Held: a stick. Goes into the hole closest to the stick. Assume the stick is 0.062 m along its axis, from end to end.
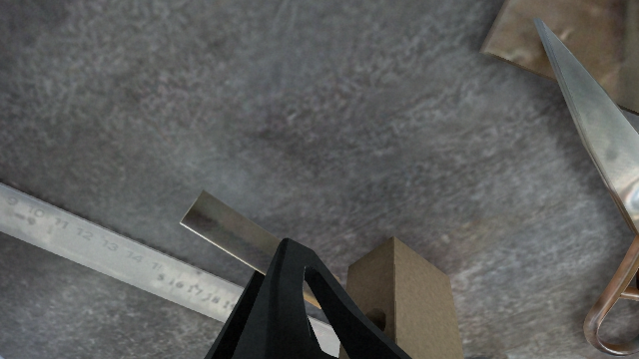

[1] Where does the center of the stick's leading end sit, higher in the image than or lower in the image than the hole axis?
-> higher
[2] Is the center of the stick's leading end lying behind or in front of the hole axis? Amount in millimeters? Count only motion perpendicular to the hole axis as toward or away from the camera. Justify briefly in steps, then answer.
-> Leading end at (329, 292), hole at (370, 328)
Gap along the axis ≈ 17.8 mm
Pushed straight in, it lands at (362, 314)
Its miss has a component of 13.6 px away from the viewer
Scale that way ≈ 1.46 px/mm
Offset = 13.6 / 1.46 = 9.3 mm
Answer: 9.3 mm behind
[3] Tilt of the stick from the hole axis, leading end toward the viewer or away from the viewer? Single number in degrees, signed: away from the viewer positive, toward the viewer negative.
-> 0
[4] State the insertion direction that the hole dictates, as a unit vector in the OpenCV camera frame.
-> [0.77, 0.58, 0.27]
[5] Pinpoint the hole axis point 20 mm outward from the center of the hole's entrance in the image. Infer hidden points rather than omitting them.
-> (330, 302)
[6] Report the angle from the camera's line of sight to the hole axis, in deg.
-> 56
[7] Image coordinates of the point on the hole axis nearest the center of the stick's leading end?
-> (335, 305)
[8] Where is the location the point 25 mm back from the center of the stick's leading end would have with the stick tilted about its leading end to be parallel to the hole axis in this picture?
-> (278, 260)
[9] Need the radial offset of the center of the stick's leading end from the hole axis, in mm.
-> 9.7
